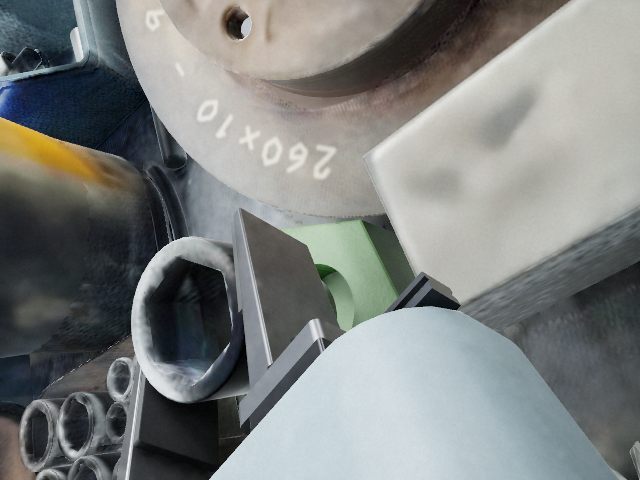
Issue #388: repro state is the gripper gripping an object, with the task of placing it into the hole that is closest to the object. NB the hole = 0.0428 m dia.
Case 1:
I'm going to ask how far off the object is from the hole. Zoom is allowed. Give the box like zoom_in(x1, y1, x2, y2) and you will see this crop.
zoom_in(140, 170, 450, 480)
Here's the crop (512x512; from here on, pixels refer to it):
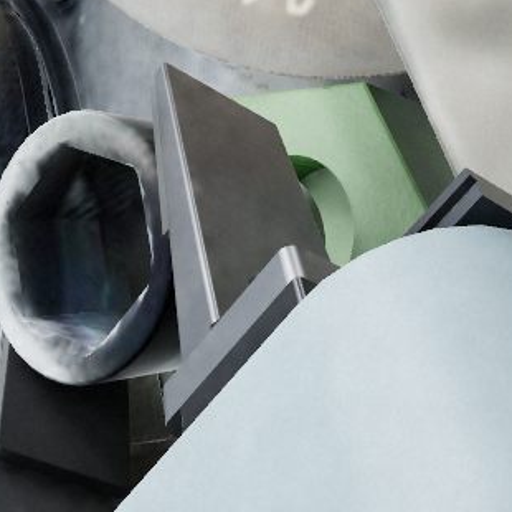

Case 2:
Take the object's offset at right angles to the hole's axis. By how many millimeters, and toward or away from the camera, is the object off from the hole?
5.7 mm toward the camera.

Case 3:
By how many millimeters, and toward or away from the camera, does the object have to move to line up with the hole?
5.7 mm away from the camera.

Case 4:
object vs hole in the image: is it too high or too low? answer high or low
low

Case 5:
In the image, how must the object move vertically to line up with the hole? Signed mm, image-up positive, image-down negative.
+3.4 mm

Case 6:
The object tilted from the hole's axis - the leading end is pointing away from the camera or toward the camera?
Away

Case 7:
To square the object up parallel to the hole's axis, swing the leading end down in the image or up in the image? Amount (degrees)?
Down, 4 degrees

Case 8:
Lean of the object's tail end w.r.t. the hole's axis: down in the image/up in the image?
Down
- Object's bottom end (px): (262, 244)
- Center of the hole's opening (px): (286, 233)
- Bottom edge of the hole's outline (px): (277, 314)
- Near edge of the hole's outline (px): (353, 241)
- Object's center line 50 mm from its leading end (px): (122, 244)
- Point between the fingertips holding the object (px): (136, 206)
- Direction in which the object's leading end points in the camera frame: [0.55, 0.11, 0.83]
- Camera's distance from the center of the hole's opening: 25.5 cm
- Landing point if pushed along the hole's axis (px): (302, 248)
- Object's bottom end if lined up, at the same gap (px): (246, 228)
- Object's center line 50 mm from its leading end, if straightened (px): (114, 227)
